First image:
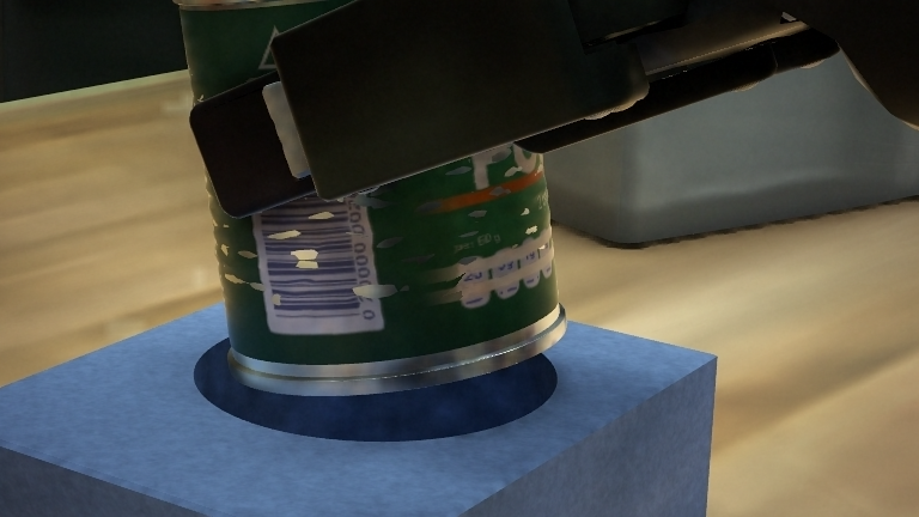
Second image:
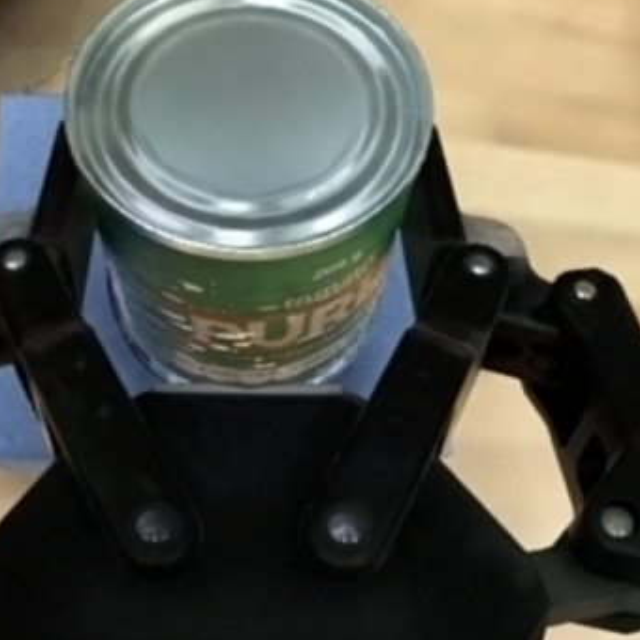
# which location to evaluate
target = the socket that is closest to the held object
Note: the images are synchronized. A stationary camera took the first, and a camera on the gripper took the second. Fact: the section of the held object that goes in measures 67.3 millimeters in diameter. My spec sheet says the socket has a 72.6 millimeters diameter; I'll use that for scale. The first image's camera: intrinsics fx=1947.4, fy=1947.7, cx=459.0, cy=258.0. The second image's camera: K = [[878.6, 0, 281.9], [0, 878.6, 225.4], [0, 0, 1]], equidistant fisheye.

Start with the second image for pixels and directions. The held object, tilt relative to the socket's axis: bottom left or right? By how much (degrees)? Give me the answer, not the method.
Right, 1°
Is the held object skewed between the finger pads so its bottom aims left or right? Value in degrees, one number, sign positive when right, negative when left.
1
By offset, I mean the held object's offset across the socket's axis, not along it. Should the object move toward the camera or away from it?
away
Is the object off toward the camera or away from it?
toward
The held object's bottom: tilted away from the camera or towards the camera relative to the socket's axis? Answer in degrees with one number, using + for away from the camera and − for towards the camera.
-10
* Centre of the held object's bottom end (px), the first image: (398, 345)
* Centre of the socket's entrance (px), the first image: (376, 371)
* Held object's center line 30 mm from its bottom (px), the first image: (378, 197)
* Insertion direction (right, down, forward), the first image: [-0.03, 0.95, 0.30]
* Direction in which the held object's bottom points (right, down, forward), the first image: [0.12, 0.97, 0.21]
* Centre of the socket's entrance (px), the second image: (244, 269)
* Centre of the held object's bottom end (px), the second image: (247, 279)
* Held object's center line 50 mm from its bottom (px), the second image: (248, 168)
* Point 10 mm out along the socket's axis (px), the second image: (245, 257)
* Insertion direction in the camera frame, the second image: [-0.05, 0.35, 0.93]
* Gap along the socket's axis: 6.5 mm
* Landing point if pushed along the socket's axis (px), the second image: (246, 287)
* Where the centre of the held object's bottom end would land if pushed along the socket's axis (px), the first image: (397, 375)
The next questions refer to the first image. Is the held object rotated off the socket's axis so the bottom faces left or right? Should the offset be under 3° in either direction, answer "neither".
Right
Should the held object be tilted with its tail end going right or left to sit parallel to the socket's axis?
Right
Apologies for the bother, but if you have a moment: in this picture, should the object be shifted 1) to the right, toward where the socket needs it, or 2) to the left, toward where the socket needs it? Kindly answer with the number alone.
2
